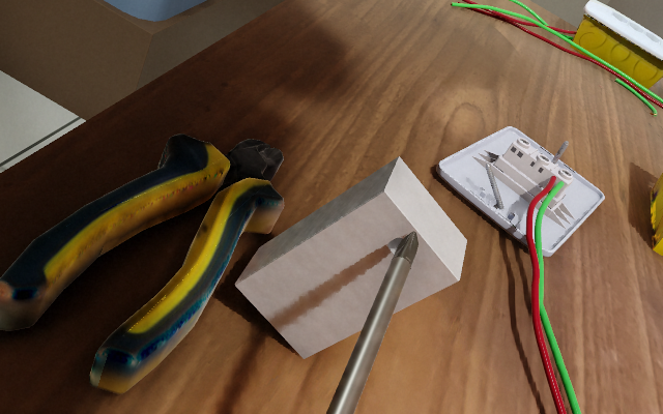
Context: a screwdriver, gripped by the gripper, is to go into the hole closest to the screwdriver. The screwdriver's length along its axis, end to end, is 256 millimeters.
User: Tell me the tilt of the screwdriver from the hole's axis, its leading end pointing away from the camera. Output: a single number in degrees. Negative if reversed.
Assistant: -10
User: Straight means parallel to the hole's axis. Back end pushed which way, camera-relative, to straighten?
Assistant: Toward the camera.
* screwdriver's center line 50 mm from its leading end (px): (362, 357)
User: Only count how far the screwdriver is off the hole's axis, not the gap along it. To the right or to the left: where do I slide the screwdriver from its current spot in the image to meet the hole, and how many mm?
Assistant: To the left, 3.0 mm
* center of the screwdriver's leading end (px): (414, 232)
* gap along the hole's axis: 1.0 mm
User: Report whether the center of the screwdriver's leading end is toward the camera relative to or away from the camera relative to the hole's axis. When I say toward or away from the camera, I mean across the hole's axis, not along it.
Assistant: toward
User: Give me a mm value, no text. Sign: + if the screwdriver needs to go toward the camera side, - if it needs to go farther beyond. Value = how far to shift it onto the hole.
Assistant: -7.6
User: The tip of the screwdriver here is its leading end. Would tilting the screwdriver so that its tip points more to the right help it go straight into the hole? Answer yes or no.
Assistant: no
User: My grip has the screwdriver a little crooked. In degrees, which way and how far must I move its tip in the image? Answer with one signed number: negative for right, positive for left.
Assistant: 3°
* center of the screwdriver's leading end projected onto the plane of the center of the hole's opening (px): (414, 230)
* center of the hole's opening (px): (399, 247)
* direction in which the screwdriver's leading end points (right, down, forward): [0.35, -0.59, 0.73]
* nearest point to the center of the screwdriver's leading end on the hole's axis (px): (398, 248)
